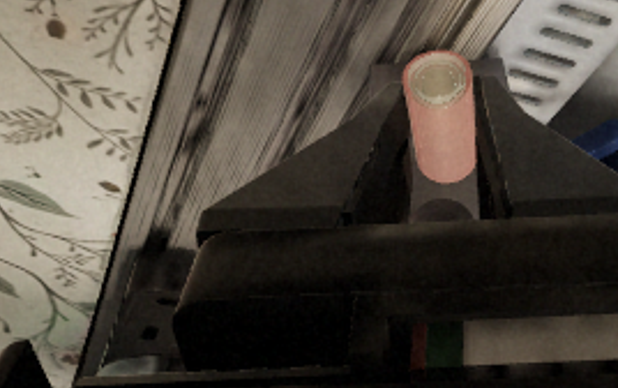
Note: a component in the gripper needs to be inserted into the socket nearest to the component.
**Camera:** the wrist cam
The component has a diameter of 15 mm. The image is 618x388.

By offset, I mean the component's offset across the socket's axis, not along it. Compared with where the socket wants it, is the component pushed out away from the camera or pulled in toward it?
Pushed out
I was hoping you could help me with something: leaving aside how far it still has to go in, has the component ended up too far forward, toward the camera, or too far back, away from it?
back
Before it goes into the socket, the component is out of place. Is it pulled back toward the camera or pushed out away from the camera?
Pushed out
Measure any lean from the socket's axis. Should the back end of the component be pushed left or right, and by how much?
Right, 7°
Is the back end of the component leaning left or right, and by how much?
Left, 7°
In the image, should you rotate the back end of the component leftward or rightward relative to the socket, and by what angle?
Rightward, 7°
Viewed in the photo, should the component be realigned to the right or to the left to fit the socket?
Right
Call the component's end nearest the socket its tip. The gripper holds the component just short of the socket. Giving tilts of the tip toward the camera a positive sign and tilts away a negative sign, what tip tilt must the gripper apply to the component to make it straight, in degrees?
+7°
